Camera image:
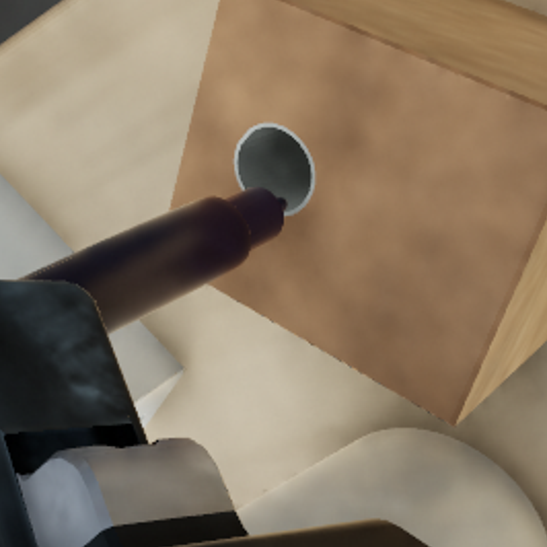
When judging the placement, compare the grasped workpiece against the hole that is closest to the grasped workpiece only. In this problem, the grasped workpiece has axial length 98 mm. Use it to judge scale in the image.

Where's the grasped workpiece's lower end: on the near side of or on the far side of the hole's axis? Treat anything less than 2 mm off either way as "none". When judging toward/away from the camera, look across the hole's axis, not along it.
none
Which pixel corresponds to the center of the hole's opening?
x=273, y=170
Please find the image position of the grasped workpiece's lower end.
x=283, y=202
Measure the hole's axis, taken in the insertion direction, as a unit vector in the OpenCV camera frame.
[0.62, -0.30, 0.72]
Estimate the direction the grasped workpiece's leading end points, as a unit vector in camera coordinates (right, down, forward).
[0.62, -0.31, 0.72]
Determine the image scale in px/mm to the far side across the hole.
4.9
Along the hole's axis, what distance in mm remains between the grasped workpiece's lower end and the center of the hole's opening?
1 mm
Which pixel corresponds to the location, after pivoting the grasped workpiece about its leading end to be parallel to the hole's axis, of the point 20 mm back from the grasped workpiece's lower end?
x=215, y=233
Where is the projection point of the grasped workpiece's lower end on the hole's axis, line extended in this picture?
x=269, y=171
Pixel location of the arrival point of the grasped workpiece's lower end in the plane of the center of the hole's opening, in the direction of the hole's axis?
x=287, y=200
